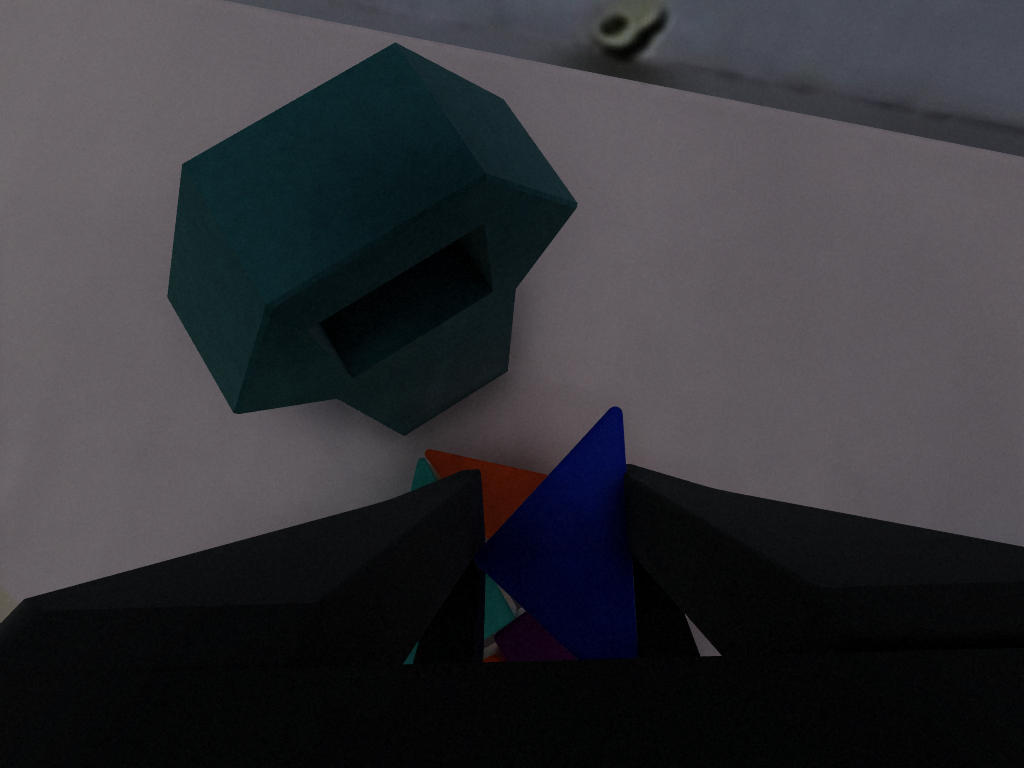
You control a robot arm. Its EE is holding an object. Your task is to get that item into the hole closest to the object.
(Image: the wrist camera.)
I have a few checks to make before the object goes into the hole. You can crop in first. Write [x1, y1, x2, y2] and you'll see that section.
[210, 70, 800, 660]
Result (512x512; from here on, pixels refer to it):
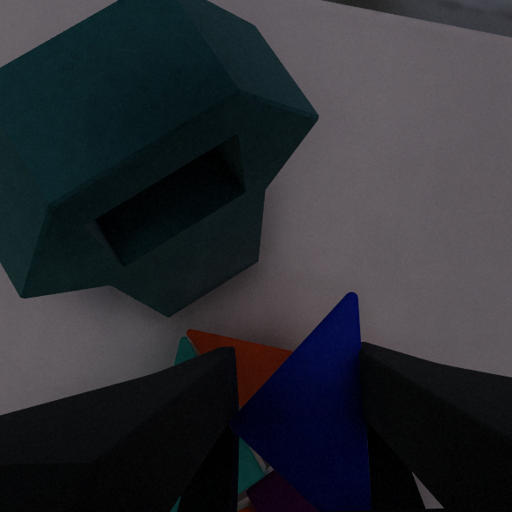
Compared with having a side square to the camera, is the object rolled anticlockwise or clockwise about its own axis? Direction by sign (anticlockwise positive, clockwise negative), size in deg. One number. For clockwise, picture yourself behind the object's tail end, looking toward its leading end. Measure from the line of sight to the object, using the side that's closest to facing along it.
-4
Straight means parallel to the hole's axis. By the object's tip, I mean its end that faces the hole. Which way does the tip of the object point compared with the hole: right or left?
Left
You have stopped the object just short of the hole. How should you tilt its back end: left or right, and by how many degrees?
Left, 14°
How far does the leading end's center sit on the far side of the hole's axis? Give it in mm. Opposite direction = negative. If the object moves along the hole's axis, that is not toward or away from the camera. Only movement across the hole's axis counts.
-2.0
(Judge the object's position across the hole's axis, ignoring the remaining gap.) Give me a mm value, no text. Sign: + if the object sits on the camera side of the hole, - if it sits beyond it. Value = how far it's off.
2.0
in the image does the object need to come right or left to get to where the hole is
left
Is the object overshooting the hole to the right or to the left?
right
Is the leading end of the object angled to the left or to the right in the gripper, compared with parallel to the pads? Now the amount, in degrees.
left, 45°
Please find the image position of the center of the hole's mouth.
(175, 207)
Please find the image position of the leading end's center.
(290, 365)
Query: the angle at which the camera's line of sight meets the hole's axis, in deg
71°
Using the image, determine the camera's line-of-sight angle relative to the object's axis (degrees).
86°
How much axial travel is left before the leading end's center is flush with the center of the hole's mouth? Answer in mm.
35.0 mm
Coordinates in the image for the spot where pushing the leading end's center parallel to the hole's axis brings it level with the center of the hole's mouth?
(182, 198)
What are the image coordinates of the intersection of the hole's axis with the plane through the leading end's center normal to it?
(280, 372)
